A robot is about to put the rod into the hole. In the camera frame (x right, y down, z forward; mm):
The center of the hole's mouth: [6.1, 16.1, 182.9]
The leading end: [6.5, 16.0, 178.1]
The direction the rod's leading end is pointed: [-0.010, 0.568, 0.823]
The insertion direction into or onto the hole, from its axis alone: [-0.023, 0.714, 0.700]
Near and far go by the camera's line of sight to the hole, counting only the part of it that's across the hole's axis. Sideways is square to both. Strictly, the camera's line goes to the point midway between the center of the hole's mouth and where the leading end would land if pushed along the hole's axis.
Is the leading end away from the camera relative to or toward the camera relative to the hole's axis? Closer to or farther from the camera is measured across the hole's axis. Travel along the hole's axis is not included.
toward
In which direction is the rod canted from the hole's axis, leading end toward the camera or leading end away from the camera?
away
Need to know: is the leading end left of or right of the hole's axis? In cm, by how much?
right, 0.06 cm
